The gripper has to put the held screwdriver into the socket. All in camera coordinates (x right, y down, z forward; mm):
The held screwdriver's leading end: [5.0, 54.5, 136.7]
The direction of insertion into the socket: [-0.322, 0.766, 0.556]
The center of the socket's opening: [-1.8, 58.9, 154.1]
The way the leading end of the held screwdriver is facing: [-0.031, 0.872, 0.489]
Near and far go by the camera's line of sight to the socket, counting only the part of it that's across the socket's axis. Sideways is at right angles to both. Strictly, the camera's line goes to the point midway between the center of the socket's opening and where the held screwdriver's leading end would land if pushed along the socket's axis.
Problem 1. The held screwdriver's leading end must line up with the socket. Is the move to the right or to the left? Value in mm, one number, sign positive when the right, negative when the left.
-7
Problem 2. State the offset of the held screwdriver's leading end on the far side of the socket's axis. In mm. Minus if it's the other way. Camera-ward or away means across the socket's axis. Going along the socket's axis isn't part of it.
-9
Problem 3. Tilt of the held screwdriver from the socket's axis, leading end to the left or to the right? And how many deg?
right, 18 degrees
